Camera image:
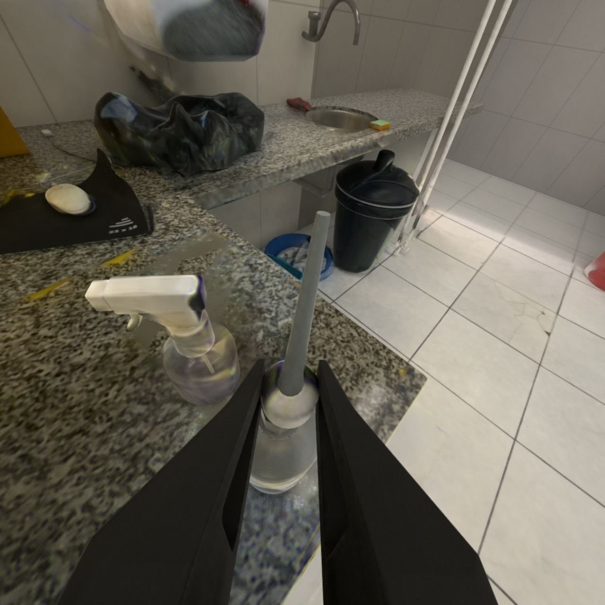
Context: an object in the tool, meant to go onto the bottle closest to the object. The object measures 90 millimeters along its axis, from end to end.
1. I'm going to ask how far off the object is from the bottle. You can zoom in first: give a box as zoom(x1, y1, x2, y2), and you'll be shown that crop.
zoom(210, 320, 390, 500)
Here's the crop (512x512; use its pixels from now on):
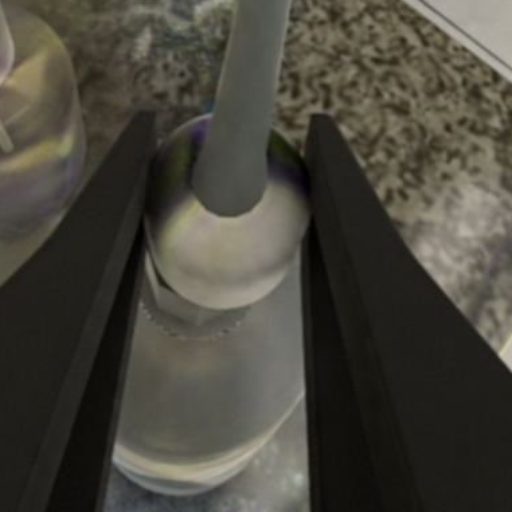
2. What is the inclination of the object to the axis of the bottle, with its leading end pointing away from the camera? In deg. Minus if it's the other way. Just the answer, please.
4
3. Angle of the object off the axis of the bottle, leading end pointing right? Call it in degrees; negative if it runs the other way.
1
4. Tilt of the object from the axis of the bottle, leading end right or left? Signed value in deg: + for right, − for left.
1
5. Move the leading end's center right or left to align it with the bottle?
left
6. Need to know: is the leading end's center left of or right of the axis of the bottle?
right
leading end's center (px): (224, 226)
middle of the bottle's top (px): (201, 242)
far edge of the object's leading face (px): (234, 154)
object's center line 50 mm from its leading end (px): (239, 99)
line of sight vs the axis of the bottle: 18 degrees
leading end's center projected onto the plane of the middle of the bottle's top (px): (220, 245)
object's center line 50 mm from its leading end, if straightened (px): (251, 72)
